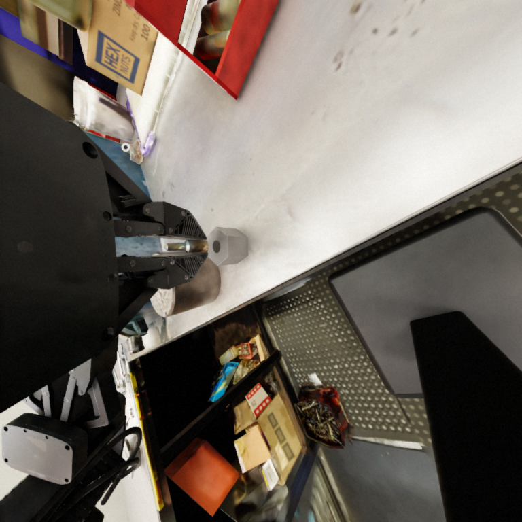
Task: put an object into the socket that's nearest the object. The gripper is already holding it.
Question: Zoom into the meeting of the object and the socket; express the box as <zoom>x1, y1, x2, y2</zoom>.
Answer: <zoom>150, 210, 250, 310</zoom>
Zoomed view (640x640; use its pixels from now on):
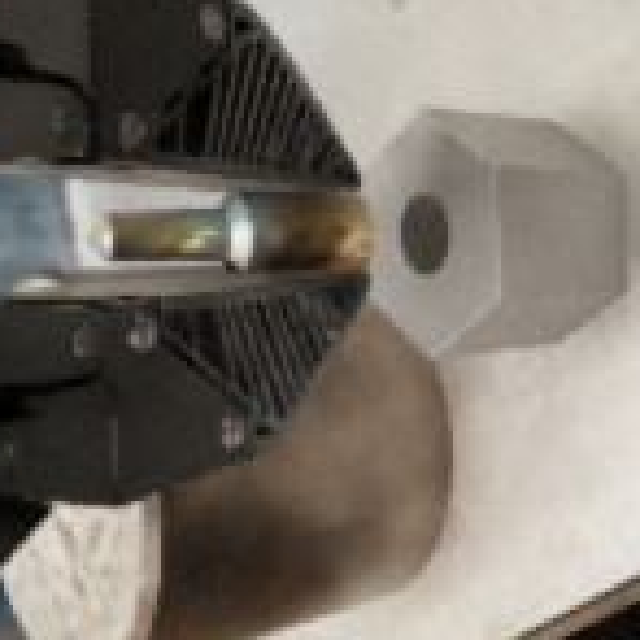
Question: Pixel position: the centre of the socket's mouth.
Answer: x=424, y=234
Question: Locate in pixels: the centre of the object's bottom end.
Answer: x=355, y=231
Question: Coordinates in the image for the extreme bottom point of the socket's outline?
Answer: x=425, y=275
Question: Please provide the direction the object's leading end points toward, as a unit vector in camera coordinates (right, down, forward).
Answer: [0.73, -0.08, 0.68]
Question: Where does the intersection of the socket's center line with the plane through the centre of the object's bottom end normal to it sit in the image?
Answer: x=366, y=235
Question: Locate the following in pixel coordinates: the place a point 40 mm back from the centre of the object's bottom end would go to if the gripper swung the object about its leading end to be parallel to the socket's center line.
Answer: x=130, y=233
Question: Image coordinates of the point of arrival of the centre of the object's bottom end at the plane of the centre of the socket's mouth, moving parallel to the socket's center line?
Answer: x=413, y=231
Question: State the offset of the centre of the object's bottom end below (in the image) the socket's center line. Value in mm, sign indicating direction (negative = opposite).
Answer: -1
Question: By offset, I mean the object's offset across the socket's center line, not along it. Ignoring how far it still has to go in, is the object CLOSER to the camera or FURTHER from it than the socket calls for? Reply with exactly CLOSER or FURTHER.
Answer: FURTHER
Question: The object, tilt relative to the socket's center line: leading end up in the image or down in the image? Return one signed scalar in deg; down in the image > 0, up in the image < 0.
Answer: -0.6
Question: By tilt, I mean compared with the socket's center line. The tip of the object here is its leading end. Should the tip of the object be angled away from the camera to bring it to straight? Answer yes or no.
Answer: yes
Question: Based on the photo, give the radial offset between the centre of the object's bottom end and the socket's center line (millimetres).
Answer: 4 mm
